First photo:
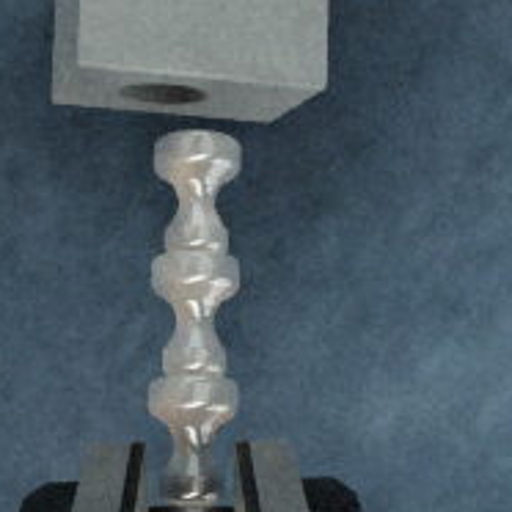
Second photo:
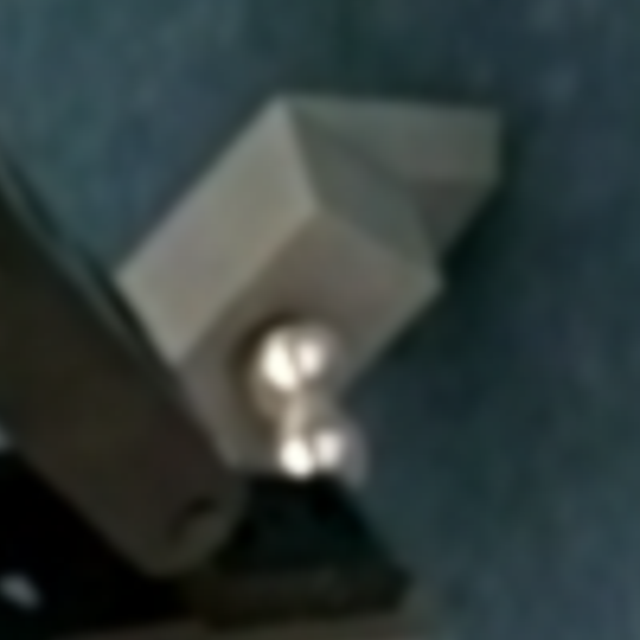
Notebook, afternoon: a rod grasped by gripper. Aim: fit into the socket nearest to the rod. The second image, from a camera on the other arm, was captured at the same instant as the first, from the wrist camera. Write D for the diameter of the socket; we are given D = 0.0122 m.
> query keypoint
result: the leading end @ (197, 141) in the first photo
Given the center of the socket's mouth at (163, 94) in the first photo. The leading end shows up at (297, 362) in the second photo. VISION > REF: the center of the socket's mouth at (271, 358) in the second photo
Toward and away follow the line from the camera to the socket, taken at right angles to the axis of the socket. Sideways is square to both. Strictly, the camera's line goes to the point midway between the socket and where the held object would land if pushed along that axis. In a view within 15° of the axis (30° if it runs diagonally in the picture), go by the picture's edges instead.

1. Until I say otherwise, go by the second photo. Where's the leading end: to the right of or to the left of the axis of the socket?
Right
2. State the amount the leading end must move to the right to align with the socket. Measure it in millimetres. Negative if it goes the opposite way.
-3
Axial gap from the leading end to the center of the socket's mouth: 6 mm
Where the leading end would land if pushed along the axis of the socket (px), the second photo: (285, 325)
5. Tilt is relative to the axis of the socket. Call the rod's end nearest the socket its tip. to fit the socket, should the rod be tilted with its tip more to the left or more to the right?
left
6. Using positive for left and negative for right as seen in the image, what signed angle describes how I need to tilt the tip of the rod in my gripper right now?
5°
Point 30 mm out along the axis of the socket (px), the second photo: (329, 535)
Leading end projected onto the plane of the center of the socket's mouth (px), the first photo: (199, 94)
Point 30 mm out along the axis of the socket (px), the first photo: (155, 316)
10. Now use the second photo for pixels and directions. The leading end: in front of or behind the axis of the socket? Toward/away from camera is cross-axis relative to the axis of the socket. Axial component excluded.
In front
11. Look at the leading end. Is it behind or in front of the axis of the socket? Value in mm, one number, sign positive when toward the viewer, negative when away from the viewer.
+4
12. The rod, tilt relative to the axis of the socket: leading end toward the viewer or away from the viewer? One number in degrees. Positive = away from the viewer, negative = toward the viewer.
+6
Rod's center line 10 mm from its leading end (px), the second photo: (307, 416)
